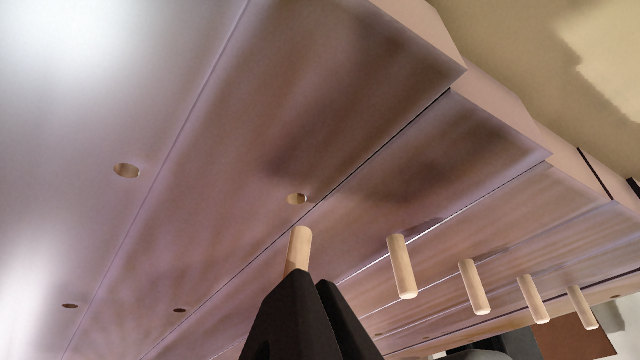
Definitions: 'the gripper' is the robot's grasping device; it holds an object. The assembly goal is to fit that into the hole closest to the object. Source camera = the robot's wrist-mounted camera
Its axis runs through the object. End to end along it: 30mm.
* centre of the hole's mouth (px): (296, 198)
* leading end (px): (301, 230)
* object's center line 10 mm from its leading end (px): (296, 265)
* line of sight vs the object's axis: 59 degrees
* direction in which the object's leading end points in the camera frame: [0.10, -0.77, 0.63]
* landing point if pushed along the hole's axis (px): (300, 206)

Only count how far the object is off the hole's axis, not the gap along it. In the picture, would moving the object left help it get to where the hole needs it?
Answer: Yes

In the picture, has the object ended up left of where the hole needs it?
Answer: No

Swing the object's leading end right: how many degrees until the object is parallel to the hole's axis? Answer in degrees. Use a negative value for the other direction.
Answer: -11

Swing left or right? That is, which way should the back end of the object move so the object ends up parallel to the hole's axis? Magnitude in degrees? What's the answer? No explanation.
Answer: 11 degrees right

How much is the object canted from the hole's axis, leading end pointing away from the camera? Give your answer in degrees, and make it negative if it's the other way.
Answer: +3

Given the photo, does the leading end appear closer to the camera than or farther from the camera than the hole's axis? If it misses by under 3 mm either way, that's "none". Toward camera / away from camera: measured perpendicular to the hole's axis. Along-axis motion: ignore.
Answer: farther
